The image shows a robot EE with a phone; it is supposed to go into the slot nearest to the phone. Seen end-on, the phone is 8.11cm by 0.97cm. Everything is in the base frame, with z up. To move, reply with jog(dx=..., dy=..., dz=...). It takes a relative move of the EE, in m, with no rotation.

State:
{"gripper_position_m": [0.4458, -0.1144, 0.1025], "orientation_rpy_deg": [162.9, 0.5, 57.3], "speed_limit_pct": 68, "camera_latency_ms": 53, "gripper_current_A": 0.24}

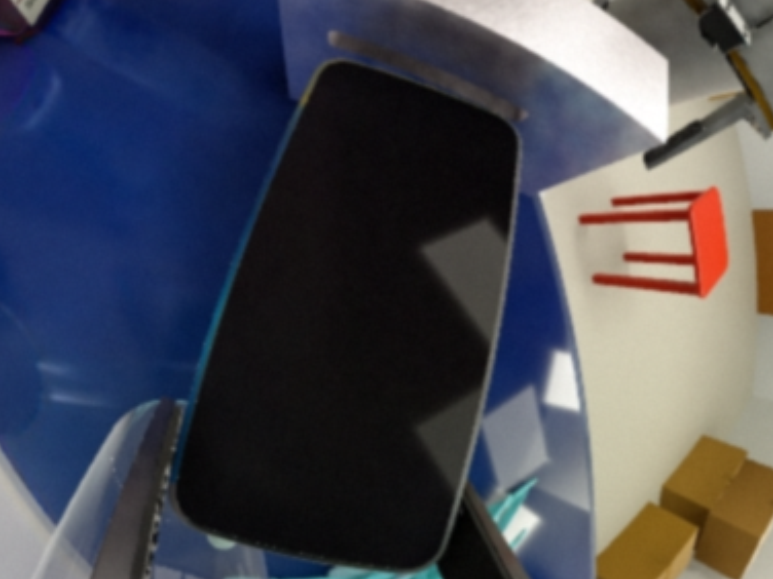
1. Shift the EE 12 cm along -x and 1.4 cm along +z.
jog(dx=-0.1200, dy=0.0000, dz=0.0140)
